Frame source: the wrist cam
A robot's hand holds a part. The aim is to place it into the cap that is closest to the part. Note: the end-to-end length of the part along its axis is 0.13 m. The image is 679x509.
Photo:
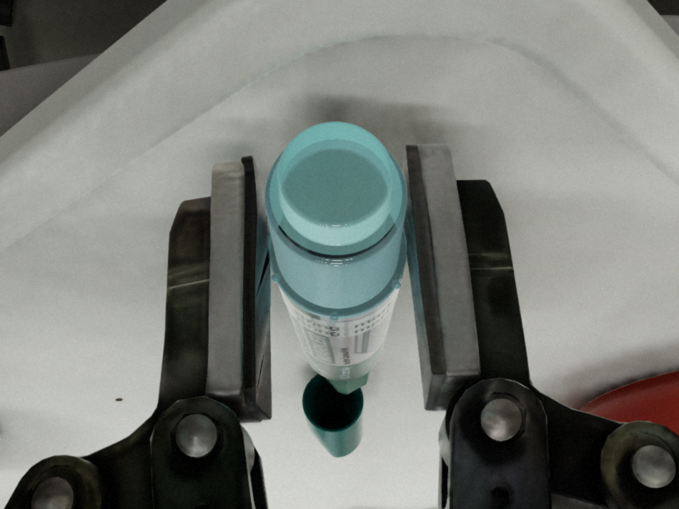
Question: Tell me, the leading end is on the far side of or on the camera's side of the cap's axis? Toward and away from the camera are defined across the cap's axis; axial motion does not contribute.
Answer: far side

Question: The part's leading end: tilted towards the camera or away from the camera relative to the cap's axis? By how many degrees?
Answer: away, 9°
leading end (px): x=343, y=365
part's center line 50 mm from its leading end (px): x=341, y=320
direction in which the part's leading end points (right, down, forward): [0.04, 0.39, 0.92]

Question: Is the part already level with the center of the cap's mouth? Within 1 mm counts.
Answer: no
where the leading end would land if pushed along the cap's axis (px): x=344, y=389
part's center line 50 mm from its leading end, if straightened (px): x=339, y=287
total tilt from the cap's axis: 9°
